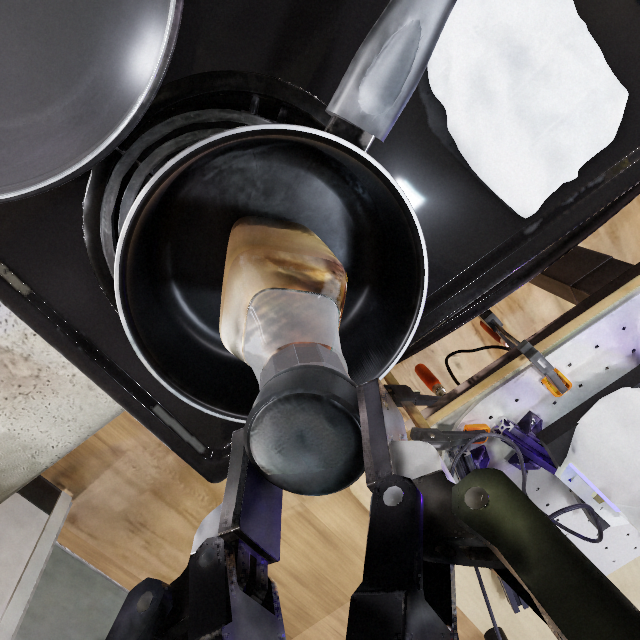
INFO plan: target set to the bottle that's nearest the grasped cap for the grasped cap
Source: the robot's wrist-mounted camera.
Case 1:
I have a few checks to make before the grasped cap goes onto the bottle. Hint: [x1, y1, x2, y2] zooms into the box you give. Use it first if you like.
[240, 330, 410, 500]
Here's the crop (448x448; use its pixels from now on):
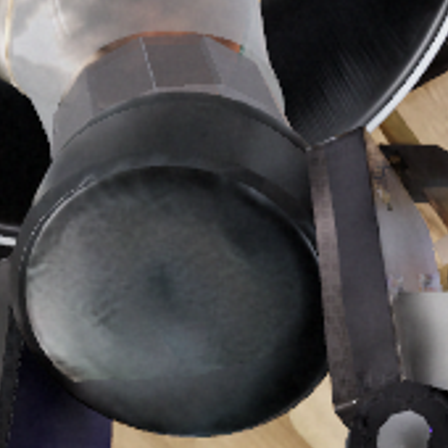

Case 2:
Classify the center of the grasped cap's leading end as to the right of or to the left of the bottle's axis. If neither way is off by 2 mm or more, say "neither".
neither

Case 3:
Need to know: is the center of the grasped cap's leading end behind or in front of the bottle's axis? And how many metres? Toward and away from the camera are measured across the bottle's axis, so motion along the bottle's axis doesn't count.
Behind, 0.0001 m

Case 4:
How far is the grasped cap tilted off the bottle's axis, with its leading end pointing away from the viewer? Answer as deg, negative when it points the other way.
8.4

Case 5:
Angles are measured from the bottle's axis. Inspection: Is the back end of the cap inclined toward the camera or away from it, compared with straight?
The back end is inclined 8.4° toward the camera.

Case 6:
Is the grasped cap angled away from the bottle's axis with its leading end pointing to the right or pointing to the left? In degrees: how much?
Right, 14.5 degrees
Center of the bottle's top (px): (184, 197)
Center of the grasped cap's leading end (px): (192, 224)
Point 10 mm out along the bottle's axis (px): (196, 239)
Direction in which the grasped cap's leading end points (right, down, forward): [0.11, -0.29, 0.95]
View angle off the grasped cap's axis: 29.7 degrees
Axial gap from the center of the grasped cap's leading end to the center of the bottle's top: 0.0062 m
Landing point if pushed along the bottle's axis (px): (185, 198)
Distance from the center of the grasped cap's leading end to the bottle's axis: 0.0002 m
